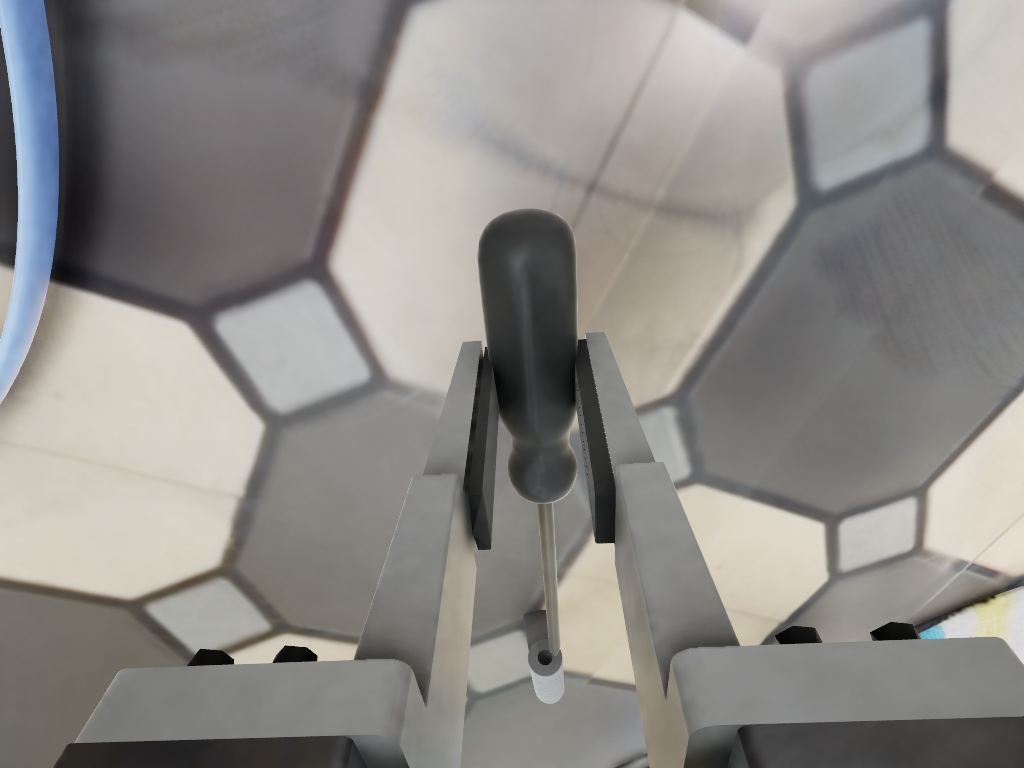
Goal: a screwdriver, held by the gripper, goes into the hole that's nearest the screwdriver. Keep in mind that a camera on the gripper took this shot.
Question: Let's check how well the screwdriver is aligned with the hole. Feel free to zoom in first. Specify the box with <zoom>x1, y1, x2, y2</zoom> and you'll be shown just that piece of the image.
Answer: <zoom>510, 580, 610, 680</zoom>
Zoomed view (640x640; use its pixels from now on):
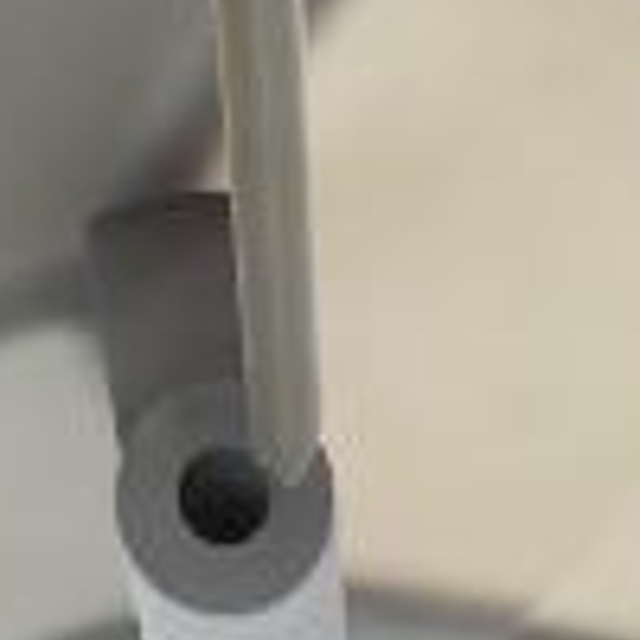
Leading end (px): (291,477)
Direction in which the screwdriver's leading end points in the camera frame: [0.08, 0.74, 0.66]
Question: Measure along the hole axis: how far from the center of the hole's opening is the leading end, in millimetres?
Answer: Hard to tell when looking along the axis: roughly 0 to 22 mm. A side view would settle it.
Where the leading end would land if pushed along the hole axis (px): (293,494)
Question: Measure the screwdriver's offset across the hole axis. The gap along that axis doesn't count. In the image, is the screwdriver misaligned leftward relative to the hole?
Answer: No
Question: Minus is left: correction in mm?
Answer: -4.2 mm
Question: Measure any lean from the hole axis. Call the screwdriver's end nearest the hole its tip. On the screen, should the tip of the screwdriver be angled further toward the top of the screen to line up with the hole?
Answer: Yes
